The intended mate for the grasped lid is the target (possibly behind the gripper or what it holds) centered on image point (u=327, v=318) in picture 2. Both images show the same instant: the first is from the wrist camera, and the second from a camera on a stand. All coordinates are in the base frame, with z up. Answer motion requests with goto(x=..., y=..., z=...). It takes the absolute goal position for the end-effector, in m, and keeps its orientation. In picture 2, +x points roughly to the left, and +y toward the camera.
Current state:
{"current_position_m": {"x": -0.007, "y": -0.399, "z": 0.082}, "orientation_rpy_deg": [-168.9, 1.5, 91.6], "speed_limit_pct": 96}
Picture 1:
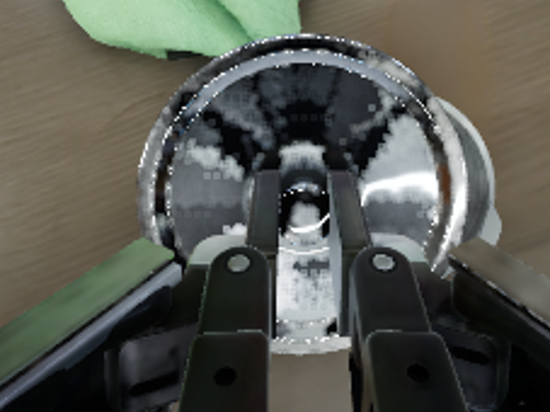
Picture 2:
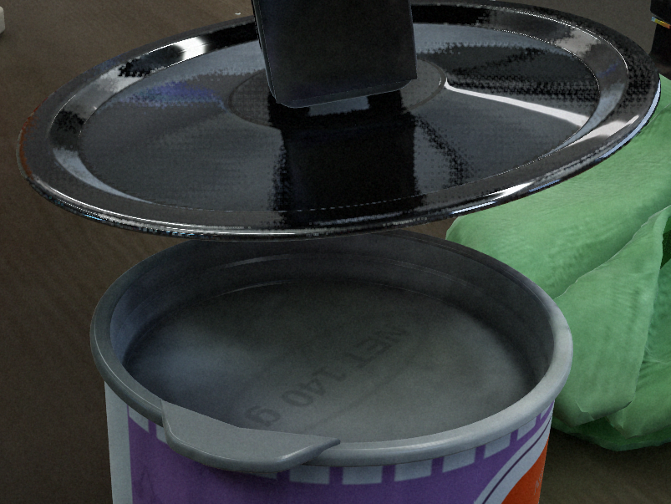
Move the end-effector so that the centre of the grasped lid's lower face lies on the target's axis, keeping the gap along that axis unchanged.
goto(x=-0.003, y=-0.364, z=0.082)
